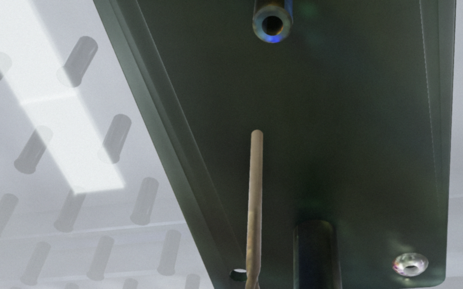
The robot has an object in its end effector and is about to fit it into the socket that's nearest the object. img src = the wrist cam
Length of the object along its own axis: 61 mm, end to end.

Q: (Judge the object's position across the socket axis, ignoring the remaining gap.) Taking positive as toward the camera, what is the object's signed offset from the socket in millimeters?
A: -14.7 mm
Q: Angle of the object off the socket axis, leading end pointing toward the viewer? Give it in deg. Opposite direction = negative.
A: 3
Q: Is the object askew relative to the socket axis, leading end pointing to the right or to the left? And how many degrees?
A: 2° left
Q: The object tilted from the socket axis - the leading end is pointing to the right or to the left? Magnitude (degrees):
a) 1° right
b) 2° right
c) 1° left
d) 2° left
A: d
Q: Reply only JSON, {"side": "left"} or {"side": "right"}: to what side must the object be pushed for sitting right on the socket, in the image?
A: {"side": "right"}
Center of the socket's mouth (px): (272, 25)
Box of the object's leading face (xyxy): [251, 129, 263, 137]
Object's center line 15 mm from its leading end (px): (255, 200)
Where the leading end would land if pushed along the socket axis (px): (259, 97)
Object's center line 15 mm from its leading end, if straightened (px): (252, 196)
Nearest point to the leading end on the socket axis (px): (270, 59)
